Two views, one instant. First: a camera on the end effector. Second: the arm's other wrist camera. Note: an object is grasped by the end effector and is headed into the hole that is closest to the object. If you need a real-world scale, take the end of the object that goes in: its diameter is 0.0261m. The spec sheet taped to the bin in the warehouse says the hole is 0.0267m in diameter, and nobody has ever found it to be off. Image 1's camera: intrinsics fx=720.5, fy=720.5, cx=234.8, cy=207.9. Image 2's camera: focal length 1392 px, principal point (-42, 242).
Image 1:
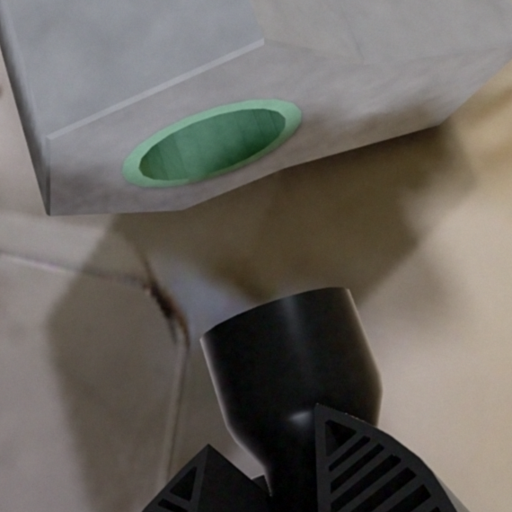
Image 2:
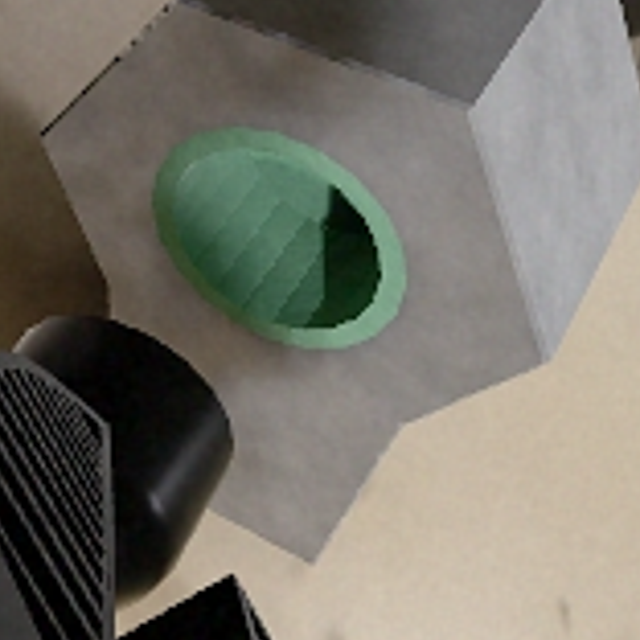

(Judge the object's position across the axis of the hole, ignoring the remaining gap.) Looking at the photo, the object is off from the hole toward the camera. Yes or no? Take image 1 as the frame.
No
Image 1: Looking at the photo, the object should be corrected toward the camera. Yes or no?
Yes
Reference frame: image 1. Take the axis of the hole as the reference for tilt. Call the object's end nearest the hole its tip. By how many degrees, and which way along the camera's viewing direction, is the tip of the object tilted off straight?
5° away from the camera
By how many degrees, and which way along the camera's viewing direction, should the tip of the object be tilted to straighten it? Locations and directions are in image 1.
5° toward the camera
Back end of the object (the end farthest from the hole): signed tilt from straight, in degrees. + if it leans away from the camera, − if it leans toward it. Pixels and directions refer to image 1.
-5°
